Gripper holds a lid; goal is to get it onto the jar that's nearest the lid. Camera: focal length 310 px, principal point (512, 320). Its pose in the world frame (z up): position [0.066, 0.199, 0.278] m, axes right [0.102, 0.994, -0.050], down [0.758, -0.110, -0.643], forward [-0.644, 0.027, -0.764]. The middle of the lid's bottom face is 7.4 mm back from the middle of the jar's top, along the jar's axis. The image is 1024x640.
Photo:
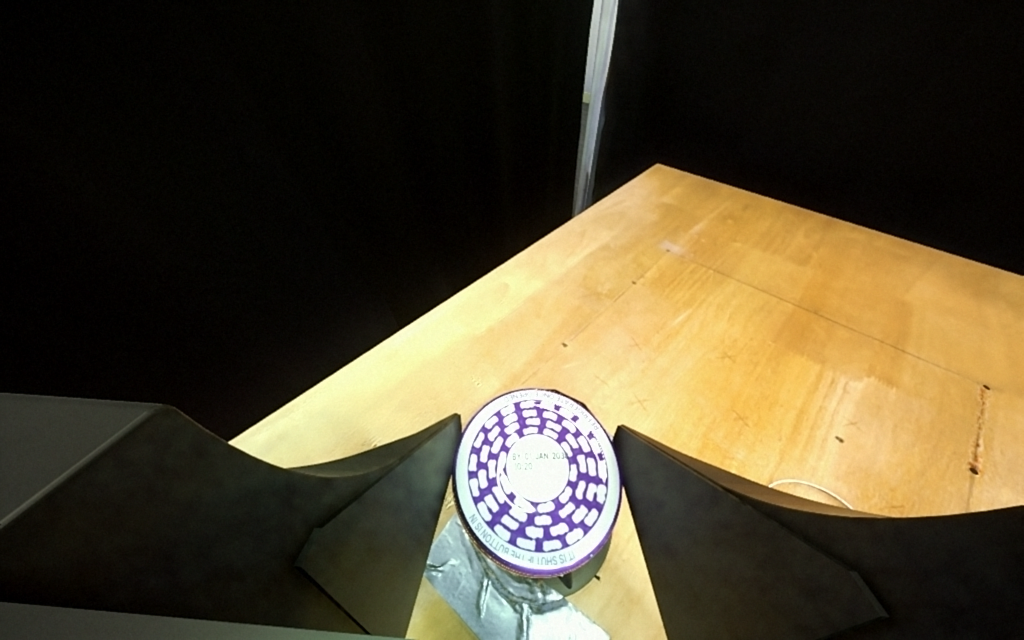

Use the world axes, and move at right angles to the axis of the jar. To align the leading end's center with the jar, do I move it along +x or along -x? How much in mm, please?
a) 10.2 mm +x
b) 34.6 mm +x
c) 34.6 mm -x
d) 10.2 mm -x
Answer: d
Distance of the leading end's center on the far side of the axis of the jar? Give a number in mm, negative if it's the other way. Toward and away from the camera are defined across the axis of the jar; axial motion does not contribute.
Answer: -11.0
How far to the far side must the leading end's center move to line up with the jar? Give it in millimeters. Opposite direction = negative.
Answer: 11.0
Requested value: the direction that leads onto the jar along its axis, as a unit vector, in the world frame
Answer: [0.00, 0.00, -1.00]
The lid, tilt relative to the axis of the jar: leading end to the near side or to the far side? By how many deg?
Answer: 1.4° to the far side
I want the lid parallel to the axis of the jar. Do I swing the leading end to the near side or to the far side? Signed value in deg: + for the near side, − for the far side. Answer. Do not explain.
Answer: 1.4
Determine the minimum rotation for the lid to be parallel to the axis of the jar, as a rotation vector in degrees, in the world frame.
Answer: [6, -3, 0]
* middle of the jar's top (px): (542, 449)
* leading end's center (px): (535, 470)
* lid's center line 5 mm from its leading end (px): (537, 467)
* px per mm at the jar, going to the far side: 2.3
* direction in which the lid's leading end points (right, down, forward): [-0.06, 0.61, 0.79]
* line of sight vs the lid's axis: 14.0°
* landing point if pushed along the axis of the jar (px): (535, 475)
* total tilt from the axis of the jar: 6.4°
